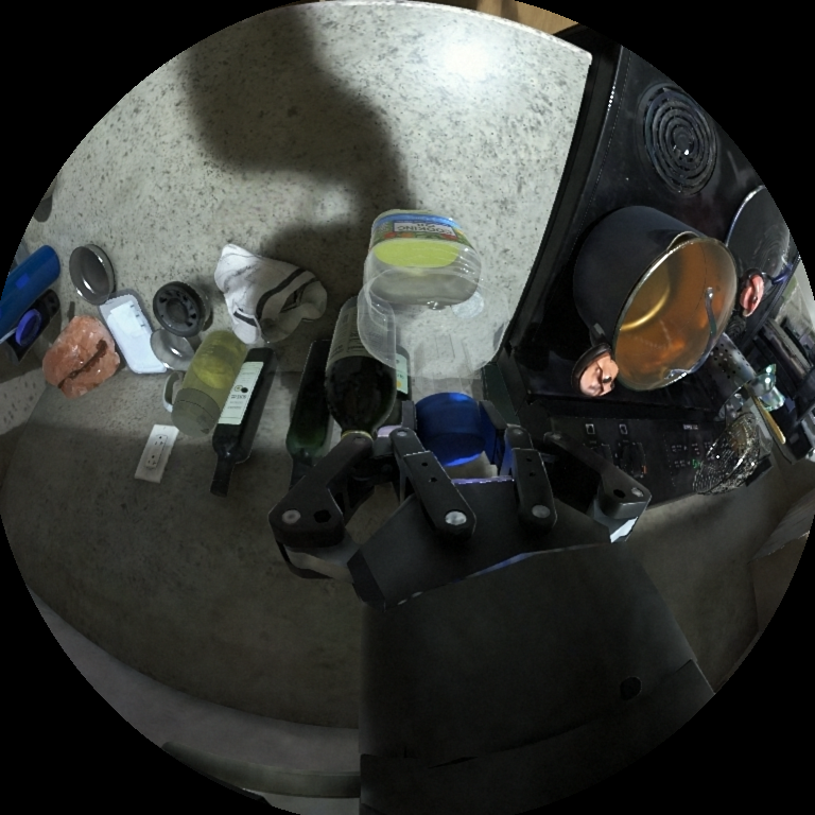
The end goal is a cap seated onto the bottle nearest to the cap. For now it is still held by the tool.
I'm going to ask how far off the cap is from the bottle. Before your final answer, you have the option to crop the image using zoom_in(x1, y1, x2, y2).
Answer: zoom_in(390, 320, 550, 480)
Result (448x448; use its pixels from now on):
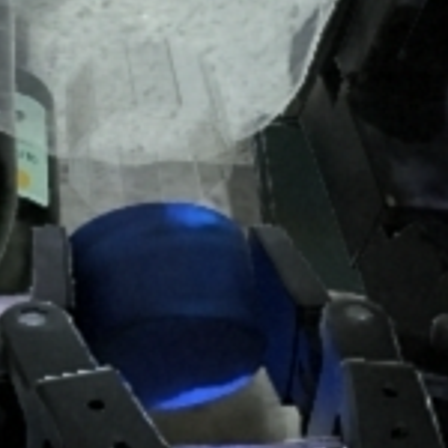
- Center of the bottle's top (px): (152, 165)
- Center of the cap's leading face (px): (152, 259)
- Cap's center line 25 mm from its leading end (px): (164, 363)
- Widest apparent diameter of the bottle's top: 167 px
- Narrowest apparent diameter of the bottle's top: 114 px
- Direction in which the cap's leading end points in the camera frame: [-0.03, -0.81, 0.58]
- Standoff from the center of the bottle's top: 14.6 mm
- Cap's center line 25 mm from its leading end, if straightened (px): (165, 360)
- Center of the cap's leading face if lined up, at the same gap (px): (161, 218)
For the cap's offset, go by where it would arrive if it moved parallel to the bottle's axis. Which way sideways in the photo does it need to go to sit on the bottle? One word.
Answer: right
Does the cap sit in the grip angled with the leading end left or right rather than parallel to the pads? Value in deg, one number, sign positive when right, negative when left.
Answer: 0
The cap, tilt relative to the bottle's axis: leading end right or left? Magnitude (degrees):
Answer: Right, 1°
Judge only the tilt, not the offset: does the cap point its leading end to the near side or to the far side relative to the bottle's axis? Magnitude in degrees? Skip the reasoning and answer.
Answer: Near side, 2°
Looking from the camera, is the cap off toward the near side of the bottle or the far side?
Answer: Far side
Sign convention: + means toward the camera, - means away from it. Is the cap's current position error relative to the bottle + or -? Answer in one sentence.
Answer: The error is -.
